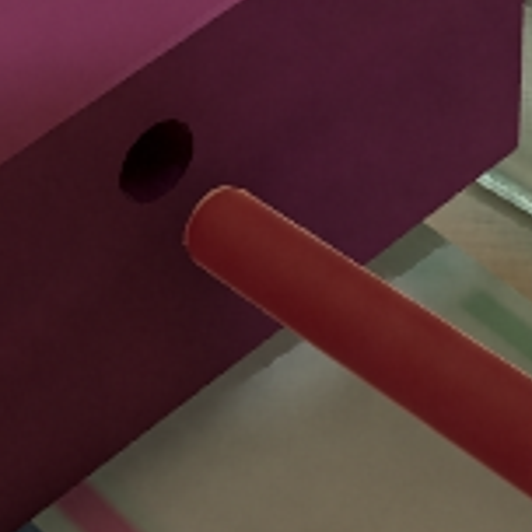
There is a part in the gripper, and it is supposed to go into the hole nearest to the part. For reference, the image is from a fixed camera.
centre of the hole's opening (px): [157, 162]
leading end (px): [208, 219]
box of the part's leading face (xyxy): [179, 181, 237, 256]
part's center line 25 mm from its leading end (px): [525, 432]
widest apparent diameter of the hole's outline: 96 px
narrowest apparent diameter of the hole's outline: 58 px
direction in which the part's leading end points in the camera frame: [-0.75, -0.56, 0.37]
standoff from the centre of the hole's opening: 8 mm
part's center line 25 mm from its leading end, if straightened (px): [492, 447]
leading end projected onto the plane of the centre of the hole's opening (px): [127, 154]
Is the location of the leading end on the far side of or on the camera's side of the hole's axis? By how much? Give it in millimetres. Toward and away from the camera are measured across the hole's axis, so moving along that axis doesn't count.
camera's side, 3 mm
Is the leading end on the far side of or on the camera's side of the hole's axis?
camera's side
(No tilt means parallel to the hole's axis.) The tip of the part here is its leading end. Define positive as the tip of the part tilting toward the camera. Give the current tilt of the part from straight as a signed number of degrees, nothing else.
7
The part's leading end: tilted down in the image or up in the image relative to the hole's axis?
down
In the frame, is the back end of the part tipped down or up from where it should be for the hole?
up
